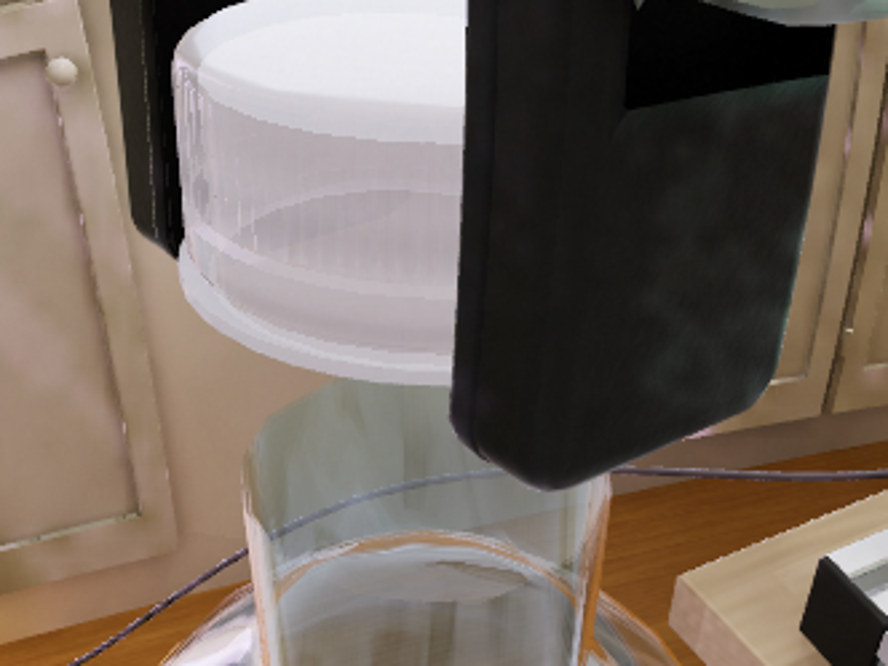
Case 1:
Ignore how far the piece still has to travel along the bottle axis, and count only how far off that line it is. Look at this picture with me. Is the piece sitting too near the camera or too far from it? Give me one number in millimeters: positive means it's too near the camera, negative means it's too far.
-4 mm
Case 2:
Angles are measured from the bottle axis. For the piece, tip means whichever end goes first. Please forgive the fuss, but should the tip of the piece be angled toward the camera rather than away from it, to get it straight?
No
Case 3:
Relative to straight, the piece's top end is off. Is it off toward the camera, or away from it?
away
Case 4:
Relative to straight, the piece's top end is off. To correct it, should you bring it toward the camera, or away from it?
toward
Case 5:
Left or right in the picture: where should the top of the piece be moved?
Left
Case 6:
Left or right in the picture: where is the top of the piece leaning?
Right
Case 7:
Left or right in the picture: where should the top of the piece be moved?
Left
